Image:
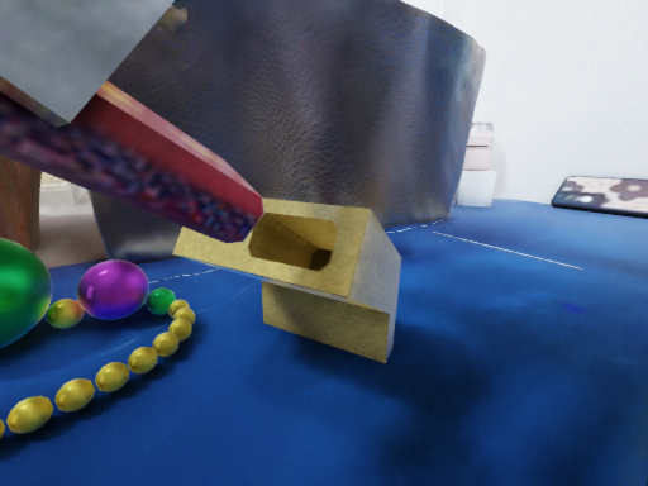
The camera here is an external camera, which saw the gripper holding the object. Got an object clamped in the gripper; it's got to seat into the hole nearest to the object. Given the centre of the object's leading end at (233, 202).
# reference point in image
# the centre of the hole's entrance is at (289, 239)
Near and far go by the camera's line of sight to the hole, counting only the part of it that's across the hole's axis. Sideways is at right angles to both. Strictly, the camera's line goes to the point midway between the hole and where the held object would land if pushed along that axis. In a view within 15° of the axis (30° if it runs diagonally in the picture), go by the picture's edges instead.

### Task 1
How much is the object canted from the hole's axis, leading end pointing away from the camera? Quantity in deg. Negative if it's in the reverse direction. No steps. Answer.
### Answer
-9
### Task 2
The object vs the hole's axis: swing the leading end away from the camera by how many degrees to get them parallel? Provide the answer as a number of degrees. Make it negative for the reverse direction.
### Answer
9
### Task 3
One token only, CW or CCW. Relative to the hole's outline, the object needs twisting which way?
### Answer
CCW
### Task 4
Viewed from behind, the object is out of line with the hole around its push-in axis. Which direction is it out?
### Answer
Clockwise
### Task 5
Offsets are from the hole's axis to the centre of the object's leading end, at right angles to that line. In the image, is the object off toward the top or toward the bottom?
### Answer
Top
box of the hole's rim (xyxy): [245, 211, 340, 273]
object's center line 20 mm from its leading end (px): (129, 144)
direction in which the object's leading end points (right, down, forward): [0.52, 0.31, 0.79]
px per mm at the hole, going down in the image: 3.7
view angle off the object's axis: 56°
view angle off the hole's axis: 35°
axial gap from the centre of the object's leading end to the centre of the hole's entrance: 23.7 mm
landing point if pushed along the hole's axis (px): (290, 237)
